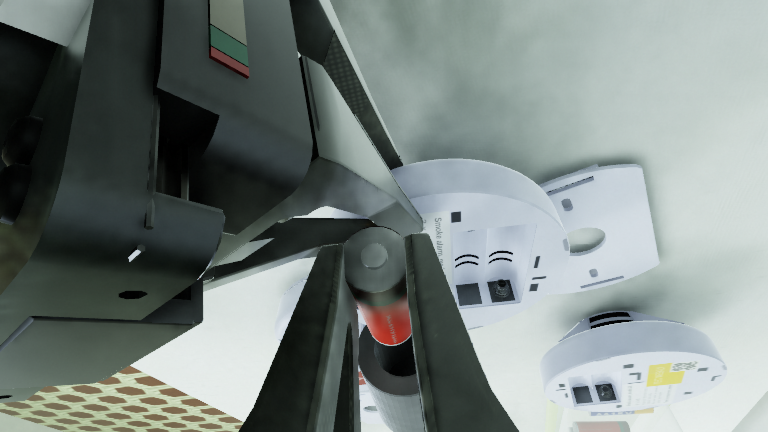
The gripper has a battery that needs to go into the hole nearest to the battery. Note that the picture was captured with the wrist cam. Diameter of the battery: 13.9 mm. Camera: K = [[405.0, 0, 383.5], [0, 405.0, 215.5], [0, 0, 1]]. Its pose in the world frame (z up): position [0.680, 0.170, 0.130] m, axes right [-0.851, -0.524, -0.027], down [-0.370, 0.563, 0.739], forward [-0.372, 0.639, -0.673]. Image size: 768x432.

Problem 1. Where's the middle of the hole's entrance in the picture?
(403, 346)
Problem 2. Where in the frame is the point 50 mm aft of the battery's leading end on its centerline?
(373, 255)
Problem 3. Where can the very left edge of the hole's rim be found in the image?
(374, 353)
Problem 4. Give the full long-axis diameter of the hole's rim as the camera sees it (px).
59 px
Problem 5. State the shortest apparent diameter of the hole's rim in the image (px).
56 px
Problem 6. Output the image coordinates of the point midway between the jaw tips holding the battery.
(376, 252)
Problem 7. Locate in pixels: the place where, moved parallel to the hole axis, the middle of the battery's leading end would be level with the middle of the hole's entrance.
(394, 334)
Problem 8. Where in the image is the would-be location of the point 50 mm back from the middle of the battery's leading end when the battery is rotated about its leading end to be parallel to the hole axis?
(364, 207)
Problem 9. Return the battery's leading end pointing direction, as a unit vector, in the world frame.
[-0.57, 0.79, -0.23]
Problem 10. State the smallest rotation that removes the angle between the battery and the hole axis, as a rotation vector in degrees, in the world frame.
[10, 8, 3]
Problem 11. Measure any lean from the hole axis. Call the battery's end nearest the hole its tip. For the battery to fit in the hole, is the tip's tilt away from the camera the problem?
Yes
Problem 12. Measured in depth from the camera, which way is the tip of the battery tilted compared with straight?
Away from the camera
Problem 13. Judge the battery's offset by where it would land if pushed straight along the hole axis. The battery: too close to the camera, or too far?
Too far
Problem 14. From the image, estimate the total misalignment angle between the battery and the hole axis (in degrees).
14 degrees
